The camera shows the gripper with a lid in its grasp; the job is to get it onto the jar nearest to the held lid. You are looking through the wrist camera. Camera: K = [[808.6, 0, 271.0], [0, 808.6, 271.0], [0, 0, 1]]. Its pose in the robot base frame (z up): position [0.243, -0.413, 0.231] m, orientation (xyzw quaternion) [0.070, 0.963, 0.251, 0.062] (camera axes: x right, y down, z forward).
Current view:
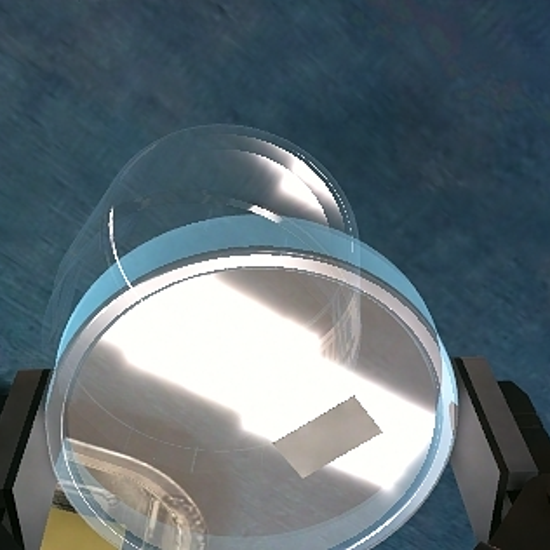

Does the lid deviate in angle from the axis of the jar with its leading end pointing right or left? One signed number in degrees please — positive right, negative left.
-8
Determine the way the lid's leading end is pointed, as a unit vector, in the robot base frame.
[0.16, 0.02, -0.99]
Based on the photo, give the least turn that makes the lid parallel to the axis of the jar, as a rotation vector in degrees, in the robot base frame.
[-1, 9, 0]
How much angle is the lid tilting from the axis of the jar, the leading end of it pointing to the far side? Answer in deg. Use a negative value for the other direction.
5
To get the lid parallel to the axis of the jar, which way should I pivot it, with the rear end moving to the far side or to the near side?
far side
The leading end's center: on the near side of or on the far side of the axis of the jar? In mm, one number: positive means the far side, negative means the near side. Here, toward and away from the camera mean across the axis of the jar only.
-15
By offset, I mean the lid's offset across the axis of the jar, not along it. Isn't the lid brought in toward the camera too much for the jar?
Yes
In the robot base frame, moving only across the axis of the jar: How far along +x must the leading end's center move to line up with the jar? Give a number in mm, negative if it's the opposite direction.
18
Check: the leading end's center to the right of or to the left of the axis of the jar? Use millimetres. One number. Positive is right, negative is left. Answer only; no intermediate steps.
14
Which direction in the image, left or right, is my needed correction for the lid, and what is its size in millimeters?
Left, 14 mm
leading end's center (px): (251, 393)
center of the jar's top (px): (197, 363)
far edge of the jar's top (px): (175, 471)
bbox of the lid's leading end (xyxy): [55, 215, 442, 536]
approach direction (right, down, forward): [0.08, -0.49, 0.87]
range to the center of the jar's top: 20.7 cm
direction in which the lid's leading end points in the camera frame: [-0.07, -0.45, 0.89]
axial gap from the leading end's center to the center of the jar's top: 26 mm
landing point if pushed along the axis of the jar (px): (262, 327)
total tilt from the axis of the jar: 9°
